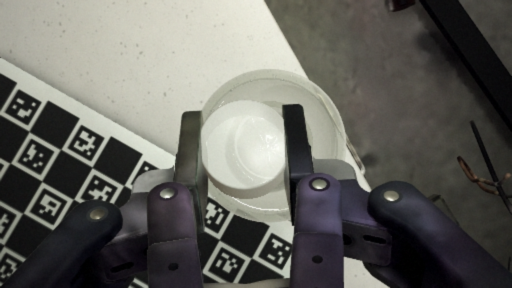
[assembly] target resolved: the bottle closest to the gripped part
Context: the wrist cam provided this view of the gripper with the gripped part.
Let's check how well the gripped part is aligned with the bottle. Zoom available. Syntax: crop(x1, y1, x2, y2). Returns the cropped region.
crop(140, 50, 350, 260)
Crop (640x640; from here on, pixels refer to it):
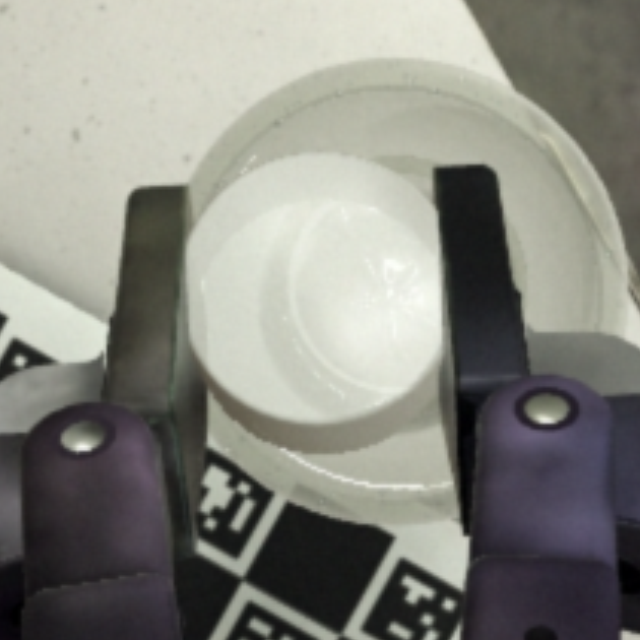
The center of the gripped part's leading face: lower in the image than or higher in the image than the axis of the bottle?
lower
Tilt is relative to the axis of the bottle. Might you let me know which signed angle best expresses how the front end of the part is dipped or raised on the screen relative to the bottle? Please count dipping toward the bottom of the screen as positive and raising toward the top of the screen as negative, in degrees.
+14°
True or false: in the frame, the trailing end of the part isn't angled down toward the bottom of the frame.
True
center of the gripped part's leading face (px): (323, 324)
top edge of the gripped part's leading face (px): (324, 199)
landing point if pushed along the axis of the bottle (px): (329, 323)
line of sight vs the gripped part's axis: 14°
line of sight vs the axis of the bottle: 1°
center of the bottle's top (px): (396, 285)
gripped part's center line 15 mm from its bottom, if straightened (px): (319, 325)
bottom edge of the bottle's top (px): (396, 418)
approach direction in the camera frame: [0.02, 0.02, 1.00]
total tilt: 14°
